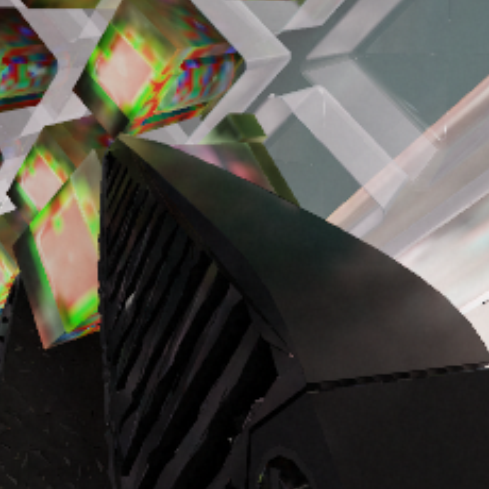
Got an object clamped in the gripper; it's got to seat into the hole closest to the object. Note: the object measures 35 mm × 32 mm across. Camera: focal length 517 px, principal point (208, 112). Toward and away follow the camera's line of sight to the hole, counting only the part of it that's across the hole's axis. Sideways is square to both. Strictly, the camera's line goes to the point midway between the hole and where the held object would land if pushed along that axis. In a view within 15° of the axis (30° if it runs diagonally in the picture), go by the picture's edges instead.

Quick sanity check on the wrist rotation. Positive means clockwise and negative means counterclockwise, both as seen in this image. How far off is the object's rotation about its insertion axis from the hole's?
4°
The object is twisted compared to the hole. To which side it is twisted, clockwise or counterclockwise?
Clockwise
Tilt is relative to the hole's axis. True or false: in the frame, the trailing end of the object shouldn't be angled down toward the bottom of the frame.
False
